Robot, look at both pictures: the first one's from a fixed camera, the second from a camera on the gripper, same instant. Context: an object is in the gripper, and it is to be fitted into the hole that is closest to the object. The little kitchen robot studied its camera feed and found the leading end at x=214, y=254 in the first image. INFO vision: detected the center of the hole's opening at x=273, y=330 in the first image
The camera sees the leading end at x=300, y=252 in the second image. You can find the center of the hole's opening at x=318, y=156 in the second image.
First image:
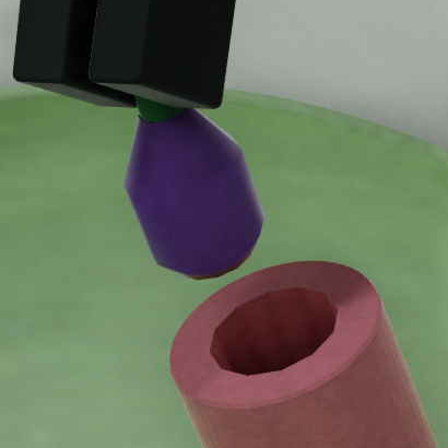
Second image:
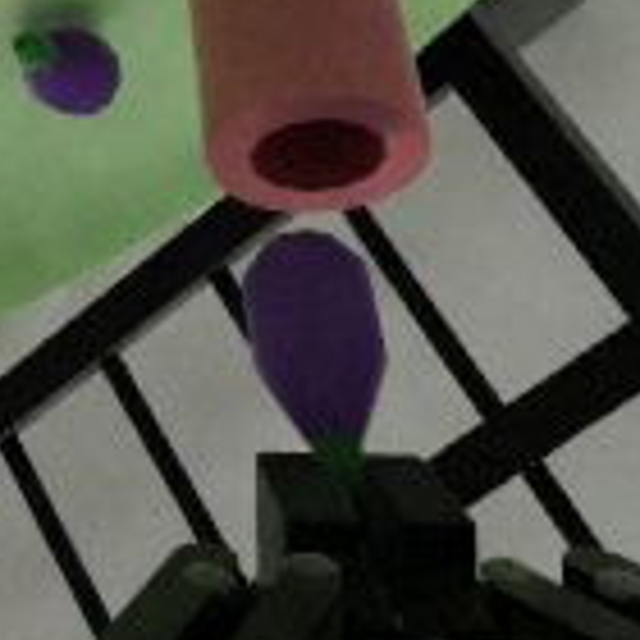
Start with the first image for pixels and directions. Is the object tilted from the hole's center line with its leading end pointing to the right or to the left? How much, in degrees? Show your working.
Leading end at x=214, y=254
20 mm back along its center line: x=168, y=128
If it were straight, that would be at x=163, y=130
The difference has a component of 5.8 px to the right
At about 8.06 px/mm, that's 5.8 / 8.06 = 0.7 mm
Its rear end leans asin(0.7 / 20) = 2° that way, so its leading end points to the left
=> left, 2 degrees

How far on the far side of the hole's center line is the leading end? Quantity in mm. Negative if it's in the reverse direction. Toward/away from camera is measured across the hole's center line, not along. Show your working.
The first image: leading end at x=214, y=254, hole at x=273, y=330
The second image: leading end at x=300, y=252, hole at x=318, y=156
Let g be the gap along the axis, d the offset away from the first image's camera, and s the offset to the right in the first image
s ≈ -3.3 mm
In the first image it looks 11.9 mm out along the axis: 0.82 g + 0.58 d = 11.9
In the second image it looks 10.9 mm out along the axis: 0.86 g - 0.46 d - 0.22 s = 10.9
Solving: g = 13.0 mm, d = 2.2 mm
=> 2.2
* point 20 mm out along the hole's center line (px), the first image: x=224, y=210
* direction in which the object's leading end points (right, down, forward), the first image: [0.24, 0.77, 0.59]
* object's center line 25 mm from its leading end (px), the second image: x=339, y=462
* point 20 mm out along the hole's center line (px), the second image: x=343, y=306
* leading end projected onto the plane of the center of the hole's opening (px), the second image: x=286, y=157
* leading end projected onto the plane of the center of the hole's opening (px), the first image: x=246, y=331
